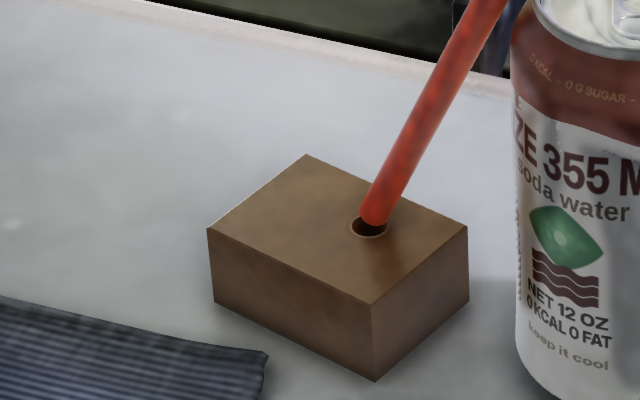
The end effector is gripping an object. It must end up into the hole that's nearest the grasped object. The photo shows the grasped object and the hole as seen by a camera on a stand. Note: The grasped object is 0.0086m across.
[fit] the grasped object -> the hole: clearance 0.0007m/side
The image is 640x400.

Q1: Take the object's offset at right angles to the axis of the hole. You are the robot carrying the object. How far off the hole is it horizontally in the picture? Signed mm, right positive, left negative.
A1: +1.2 mm

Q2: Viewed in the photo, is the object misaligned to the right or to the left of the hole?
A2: Right

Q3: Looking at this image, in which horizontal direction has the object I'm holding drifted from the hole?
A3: To the right.

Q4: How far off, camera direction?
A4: 2.7 mm too far from the camera.

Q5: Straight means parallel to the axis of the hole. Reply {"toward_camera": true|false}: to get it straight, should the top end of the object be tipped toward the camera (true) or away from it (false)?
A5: {"toward_camera": false}

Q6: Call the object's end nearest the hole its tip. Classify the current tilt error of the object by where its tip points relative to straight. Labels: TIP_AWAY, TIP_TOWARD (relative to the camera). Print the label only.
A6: TIP_AWAY

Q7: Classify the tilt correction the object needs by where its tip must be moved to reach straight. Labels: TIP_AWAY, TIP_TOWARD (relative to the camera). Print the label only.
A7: TIP_TOWARD

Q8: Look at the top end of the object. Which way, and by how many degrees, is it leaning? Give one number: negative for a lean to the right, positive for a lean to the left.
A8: -21°

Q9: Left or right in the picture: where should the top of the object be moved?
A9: Left
